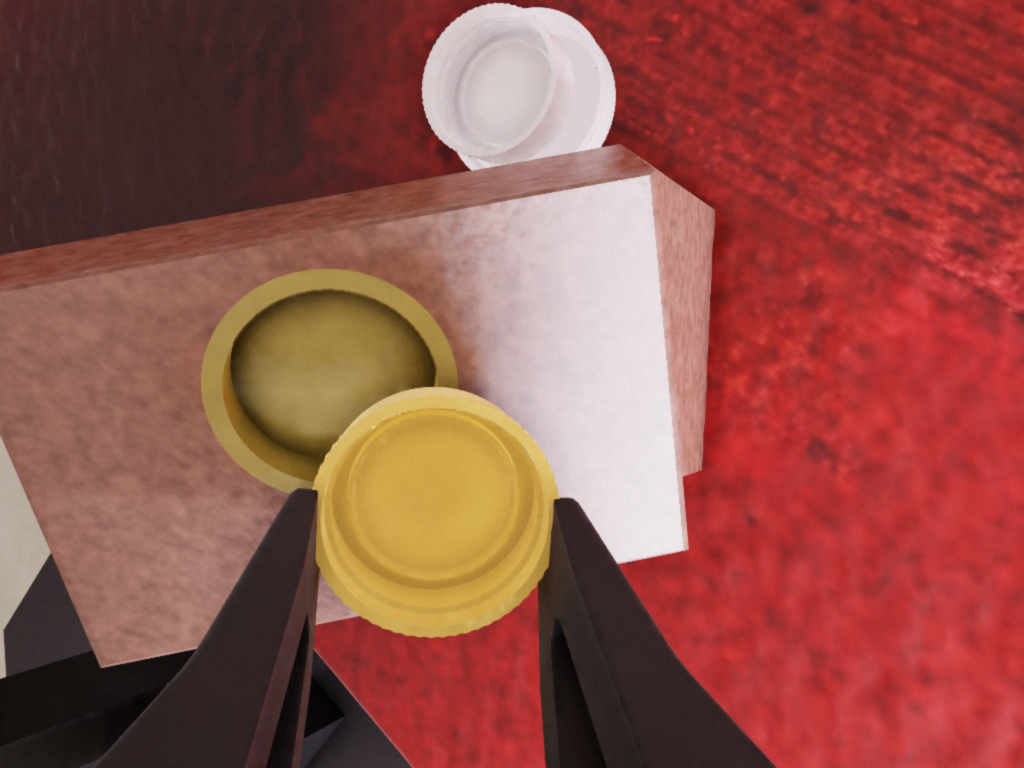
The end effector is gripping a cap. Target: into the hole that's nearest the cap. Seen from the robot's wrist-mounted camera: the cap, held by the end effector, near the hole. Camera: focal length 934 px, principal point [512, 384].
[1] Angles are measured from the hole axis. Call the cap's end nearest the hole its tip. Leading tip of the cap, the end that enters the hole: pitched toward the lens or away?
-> Away
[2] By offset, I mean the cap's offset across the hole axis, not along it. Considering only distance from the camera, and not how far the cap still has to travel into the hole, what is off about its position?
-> It is too far from the camera
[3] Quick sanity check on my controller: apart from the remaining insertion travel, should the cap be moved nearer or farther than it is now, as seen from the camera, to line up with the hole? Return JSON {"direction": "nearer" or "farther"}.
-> {"direction": "nearer"}
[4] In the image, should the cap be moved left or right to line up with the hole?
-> Left
